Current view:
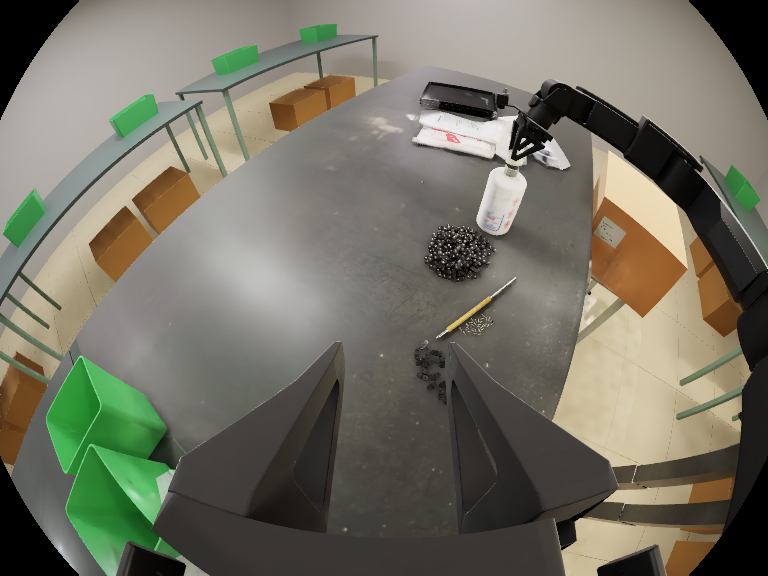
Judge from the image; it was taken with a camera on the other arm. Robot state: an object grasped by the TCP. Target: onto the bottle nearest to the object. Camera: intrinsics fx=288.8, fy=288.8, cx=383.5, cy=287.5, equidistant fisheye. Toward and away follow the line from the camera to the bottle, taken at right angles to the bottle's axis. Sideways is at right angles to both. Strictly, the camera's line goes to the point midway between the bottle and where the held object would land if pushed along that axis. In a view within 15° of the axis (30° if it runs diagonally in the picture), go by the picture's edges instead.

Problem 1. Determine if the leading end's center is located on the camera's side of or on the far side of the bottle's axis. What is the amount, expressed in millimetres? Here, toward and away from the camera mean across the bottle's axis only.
Can't tell exactly from this view: somewhere between 8.0 mm to the camera's side and 13.0 mm to the far side. I'd look again from closer, or from another side.
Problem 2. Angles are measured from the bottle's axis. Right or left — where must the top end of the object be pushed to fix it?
It must be pushed to the right.
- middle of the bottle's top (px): x=512, y=166
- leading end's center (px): x=514, y=162
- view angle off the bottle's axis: 61°
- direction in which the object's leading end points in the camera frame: [0.10, 0.66, 0.75]
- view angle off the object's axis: 68°
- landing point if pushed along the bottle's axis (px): x=513, y=165
